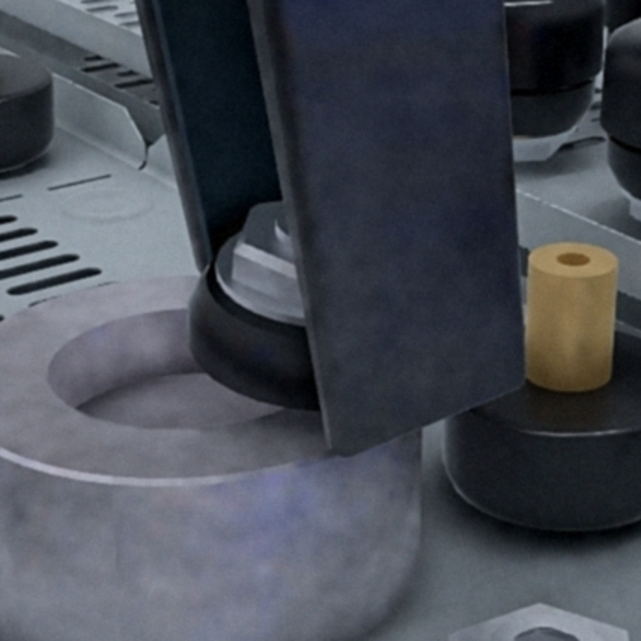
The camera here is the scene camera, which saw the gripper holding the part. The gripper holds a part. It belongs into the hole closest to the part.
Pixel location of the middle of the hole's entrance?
[188, 364]
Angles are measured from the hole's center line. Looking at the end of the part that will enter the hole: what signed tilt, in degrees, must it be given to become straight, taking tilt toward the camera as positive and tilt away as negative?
6°
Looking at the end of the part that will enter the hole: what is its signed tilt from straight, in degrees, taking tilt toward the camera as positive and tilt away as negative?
-6°
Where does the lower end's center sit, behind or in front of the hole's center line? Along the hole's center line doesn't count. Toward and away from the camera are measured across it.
in front
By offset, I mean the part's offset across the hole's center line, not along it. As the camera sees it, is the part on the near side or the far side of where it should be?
the near side
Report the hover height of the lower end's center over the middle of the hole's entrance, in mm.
5
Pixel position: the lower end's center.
[319, 339]
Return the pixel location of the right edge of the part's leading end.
[449, 341]
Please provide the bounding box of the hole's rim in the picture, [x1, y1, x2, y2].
[47, 308, 326, 428]
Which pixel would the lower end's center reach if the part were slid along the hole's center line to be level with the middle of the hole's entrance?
[319, 378]
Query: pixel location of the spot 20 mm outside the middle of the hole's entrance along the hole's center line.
[183, 203]
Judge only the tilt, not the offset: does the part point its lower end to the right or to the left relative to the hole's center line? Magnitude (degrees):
3 degrees left
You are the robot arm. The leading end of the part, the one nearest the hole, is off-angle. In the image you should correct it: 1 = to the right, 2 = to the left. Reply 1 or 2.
1
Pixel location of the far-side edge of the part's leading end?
[315, 275]
